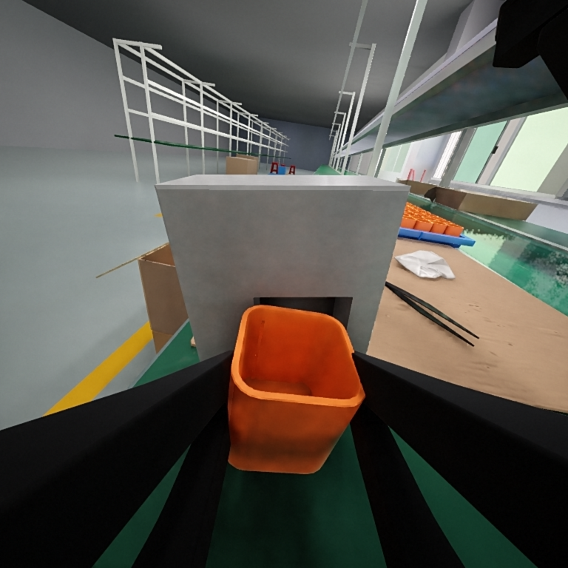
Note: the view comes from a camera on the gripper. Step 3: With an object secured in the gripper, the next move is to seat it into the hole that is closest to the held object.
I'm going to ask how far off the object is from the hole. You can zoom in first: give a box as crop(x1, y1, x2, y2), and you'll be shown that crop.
crop(180, 260, 400, 480)
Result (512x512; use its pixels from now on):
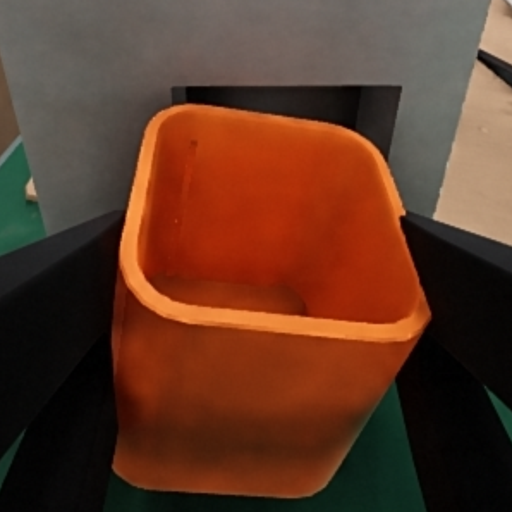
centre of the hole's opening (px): (281, 181)
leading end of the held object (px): (242, 201)
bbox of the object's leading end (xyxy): [147, 98, 354, 282]
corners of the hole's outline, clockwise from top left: (170, 86), (402, 84), (369, 257), (183, 259)
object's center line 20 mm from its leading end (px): (246, 321)
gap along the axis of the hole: 2 mm
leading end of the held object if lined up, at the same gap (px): (282, 192)
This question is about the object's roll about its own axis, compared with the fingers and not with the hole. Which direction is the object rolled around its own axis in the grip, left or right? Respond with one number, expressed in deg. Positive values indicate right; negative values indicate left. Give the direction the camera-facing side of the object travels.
10.8
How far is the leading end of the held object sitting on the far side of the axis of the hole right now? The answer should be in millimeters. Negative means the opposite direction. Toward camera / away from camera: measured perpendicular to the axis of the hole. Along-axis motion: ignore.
1
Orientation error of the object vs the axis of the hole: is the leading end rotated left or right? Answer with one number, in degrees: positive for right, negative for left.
-0.3
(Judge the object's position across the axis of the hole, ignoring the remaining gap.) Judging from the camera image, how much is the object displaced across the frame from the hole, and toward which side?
6 mm toward the left
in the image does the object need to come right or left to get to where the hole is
right
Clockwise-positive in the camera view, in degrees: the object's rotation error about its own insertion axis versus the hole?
10.7°
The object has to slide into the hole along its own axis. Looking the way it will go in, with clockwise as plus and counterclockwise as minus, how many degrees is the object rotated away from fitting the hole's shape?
+10.7°
